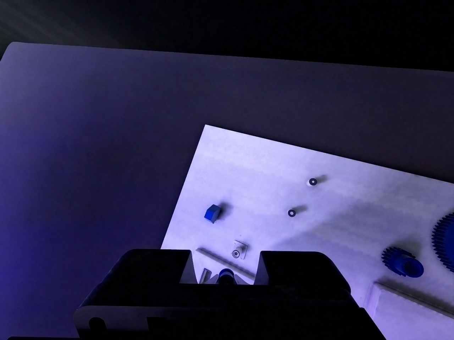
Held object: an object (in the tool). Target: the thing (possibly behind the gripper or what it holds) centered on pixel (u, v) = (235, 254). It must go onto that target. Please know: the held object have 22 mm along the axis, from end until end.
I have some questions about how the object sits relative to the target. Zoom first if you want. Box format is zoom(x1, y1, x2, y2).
zoom(170, 230, 270, 330)
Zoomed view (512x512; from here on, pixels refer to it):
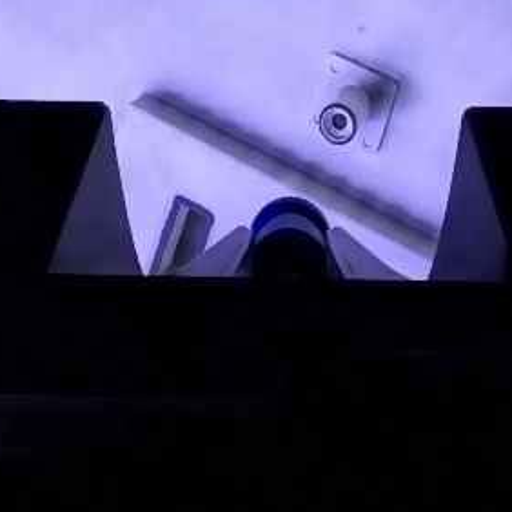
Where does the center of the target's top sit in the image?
[337, 124]
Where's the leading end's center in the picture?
[290, 241]
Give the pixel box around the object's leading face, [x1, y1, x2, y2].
[248, 195, 332, 289]
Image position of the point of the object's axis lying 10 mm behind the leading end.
[290, 265]
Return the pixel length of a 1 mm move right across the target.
4.5
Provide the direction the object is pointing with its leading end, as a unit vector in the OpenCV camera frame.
[-0.01, 0.24, 0.97]
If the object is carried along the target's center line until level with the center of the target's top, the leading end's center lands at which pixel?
[338, 164]
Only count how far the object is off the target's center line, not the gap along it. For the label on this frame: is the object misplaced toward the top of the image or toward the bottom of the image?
Bottom
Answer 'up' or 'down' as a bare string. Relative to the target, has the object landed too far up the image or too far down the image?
down
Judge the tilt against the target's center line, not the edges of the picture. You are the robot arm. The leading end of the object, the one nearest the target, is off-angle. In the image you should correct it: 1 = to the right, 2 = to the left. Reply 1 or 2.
1
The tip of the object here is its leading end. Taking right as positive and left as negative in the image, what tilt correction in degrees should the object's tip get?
16°
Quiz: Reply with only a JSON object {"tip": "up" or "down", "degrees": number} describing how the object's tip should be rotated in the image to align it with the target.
{"tip": "up", "degrees": 4}
